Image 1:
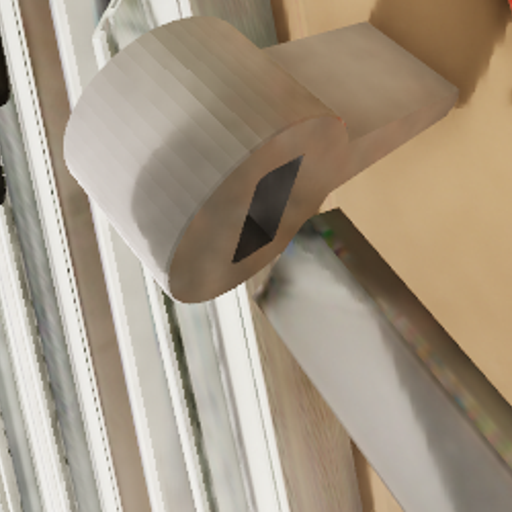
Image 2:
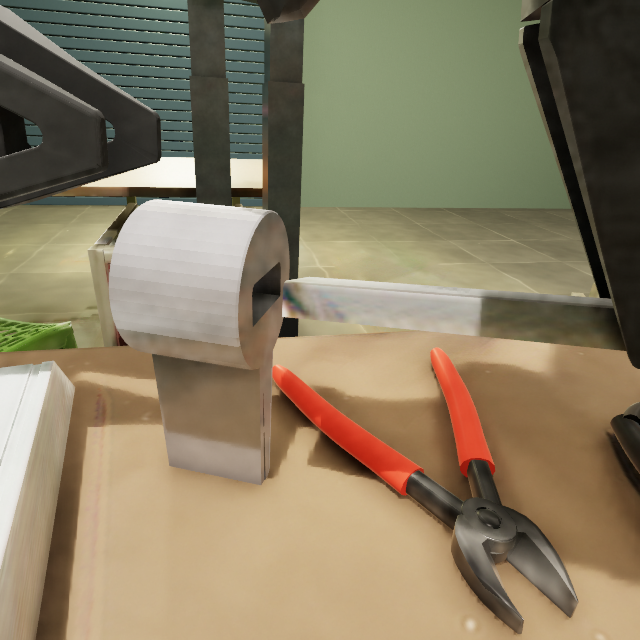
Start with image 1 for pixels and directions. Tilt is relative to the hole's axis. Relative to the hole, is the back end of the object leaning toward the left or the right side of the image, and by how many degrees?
Toward the left side, 5 degrees
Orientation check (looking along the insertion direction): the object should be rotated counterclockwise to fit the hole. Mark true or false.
True
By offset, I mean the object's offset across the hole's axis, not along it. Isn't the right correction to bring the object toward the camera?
Yes
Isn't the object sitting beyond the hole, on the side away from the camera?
Yes
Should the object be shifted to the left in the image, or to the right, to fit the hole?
It should be shifted to the right.
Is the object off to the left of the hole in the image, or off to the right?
It's off to the left.
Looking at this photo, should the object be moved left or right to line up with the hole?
It should be moved right.
